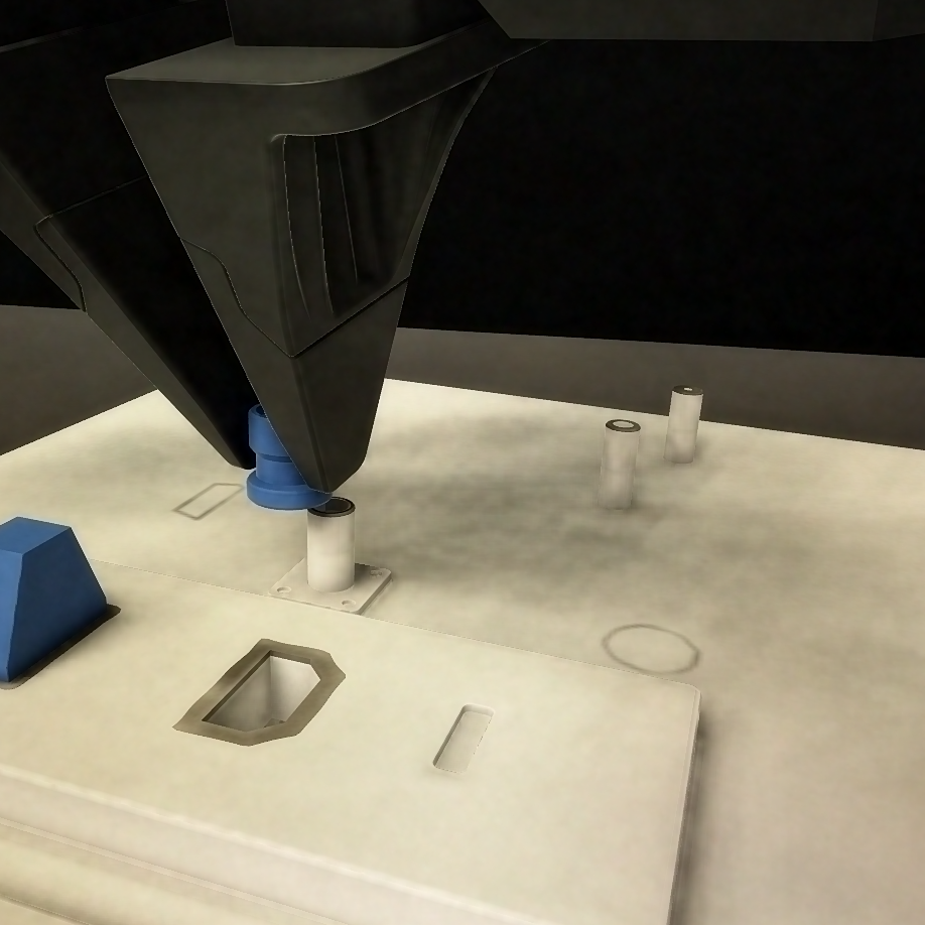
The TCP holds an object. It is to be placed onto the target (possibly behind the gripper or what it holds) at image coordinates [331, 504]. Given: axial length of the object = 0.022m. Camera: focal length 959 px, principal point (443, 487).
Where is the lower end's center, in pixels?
(290, 495)

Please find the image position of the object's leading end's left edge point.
(246, 495)

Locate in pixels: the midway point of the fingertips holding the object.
(289, 469)

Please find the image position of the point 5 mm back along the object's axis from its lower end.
(290, 467)

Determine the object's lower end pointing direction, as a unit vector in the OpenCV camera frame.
[-0.05, 0.94, 0.34]

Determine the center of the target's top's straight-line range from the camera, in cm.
16.9 cm

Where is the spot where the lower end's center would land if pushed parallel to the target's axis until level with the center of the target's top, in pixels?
(290, 512)

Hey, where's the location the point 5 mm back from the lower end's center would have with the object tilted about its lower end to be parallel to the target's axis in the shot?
(289, 468)

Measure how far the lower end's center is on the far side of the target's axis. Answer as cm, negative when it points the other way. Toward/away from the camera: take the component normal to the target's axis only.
-0.33

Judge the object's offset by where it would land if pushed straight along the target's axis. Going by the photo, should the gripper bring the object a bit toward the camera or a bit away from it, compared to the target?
A bit away from the camera, 3.3 mm.

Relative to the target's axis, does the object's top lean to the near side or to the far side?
Far side

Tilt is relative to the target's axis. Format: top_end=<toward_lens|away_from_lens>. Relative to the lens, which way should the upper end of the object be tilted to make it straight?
top_end=toward_lens
